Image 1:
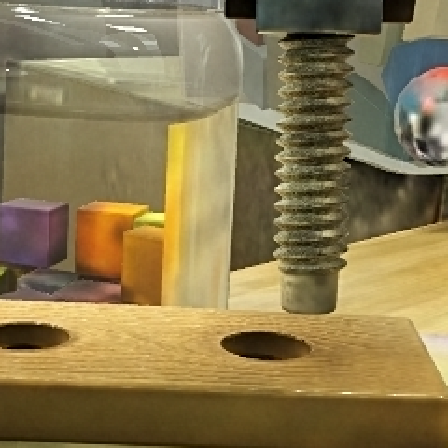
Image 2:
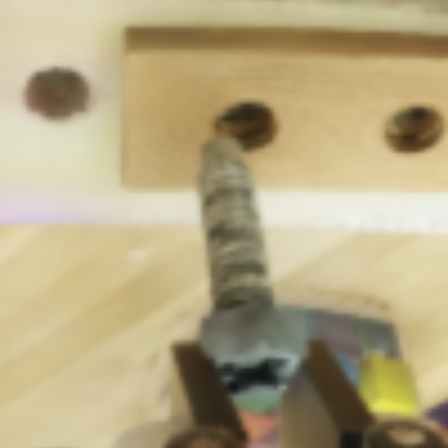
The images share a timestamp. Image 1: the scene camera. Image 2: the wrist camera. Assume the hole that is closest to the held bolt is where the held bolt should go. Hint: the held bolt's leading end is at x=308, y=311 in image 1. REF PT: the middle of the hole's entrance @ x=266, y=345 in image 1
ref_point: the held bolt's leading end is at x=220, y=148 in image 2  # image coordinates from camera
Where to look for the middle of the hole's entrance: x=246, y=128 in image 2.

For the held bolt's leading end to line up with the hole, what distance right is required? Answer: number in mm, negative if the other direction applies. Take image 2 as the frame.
6.0
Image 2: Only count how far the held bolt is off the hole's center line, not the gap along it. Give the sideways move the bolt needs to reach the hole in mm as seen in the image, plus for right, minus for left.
+6.0 mm
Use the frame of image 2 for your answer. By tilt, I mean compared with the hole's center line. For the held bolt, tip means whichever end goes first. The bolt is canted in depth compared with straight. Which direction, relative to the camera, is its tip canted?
Toward the camera
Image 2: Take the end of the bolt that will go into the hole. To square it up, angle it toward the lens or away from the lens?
Away from the lens
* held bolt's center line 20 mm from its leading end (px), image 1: x=312, y=179
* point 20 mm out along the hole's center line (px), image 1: x=274, y=216
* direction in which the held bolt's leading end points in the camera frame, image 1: [-0.03, 1.00, 0.09]
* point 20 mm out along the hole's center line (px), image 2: x=259, y=200
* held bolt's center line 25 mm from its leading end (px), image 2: x=235, y=251
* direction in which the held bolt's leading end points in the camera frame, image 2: [-0.03, -0.89, 0.45]
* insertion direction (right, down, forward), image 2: [-0.01, -0.85, 0.53]
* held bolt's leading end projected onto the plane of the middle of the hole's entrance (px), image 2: x=217, y=129
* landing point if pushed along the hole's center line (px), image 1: x=306, y=346
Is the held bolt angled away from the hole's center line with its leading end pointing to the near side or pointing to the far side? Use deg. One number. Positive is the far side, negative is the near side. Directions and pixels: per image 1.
-5.0
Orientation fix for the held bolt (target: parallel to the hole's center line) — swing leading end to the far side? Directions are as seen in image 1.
yes
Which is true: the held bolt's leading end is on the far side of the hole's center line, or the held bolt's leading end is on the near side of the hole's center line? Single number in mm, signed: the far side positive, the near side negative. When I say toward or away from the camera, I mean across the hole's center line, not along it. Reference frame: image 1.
0.7
